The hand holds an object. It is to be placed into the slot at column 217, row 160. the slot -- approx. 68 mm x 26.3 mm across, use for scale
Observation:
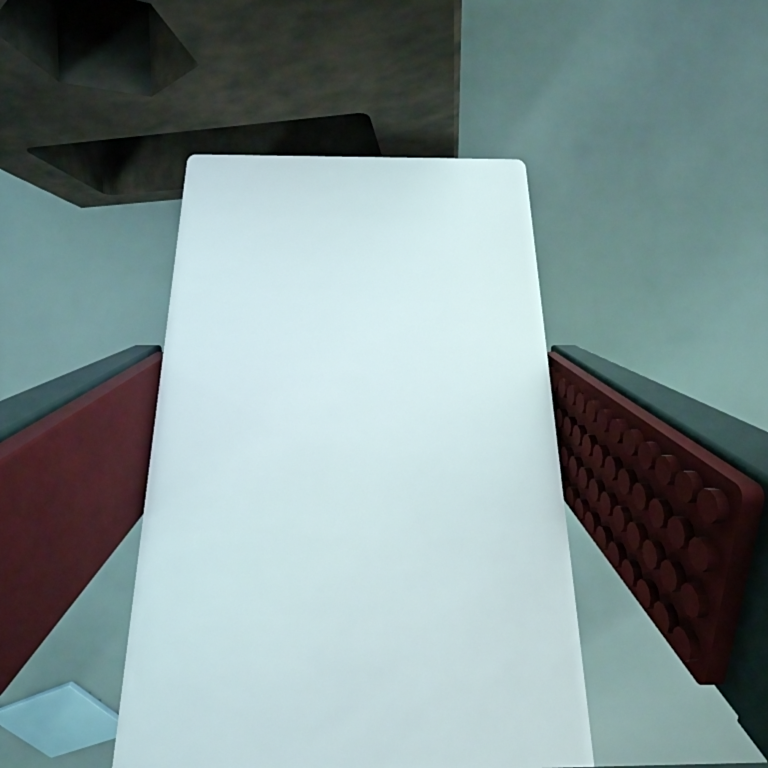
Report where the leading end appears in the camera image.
x=358, y=193

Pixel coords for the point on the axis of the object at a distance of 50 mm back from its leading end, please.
x=358, y=418

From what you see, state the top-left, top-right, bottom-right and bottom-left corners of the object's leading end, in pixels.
x=185, y=149, x=526, y=155, x=497, y=228, x=217, y=225

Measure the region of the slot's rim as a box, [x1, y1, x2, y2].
[20, 111, 386, 195]

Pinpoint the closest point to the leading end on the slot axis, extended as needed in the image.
x=219, y=193

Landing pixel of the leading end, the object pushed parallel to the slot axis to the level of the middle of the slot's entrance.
x=357, y=161

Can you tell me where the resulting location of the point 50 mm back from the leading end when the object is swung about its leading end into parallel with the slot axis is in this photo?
x=368, y=425

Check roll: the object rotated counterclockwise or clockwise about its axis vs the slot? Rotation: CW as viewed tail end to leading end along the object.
Clockwise

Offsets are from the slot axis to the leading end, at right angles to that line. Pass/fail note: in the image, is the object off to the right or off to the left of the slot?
Off to the right

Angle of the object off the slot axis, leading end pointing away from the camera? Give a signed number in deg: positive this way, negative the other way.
17

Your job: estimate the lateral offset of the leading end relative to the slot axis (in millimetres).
29.3 mm
